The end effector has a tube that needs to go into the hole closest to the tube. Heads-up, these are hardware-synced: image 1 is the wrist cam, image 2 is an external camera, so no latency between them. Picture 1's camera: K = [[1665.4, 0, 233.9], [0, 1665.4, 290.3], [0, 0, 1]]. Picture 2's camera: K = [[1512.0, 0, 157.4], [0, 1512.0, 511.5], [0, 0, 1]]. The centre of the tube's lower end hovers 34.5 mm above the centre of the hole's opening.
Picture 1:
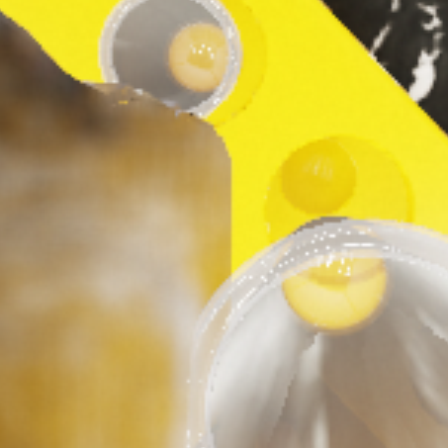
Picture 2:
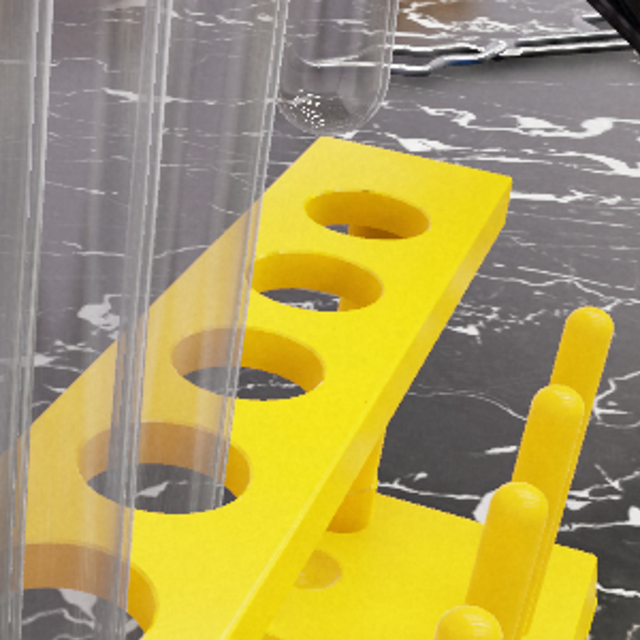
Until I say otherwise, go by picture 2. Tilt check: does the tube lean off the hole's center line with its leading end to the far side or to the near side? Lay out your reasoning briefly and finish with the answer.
Leading end at [324, 131]
10 mm back along its center line: [331, 57]
If it were straight, that would be at [335, 55]
The difference has a component of 1.8 px to the near side
At about 2.31 px/mm, that's 1.8 / 2.31 = 0.8 mm
Its tail end leans asin(0.8 / 10) = 5° that way, so its leading end points to the far side
Answer: Far side
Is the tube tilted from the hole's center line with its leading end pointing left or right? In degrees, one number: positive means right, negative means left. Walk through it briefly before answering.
Leading end at [324, 131]
10 mm back along its center line: [331, 57]
If it were straight, that would be at [335, 55]
The difference has a component of 4.1 px left
At about 7.9 px/mm, that's 4.1 / 7.9 = 0.5 mm
Its tail end leans asin(0.5 / 10) = 3° that way, so its leading end points right
Answer: 3
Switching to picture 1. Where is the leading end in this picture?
[333, 274]
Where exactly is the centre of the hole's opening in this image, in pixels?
[339, 210]
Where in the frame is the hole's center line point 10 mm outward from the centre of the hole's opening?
[342, 216]
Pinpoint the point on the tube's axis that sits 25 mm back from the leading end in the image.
[335, 282]
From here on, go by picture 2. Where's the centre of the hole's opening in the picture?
[247, 361]
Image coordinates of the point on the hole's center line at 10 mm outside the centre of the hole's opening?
[256, 297]
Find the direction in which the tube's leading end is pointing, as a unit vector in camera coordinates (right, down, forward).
[-0.03, 0.79, 0.61]
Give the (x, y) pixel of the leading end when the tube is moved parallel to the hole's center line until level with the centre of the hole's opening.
[288, 364]
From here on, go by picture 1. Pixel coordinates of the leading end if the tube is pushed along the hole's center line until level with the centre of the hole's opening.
[321, 245]
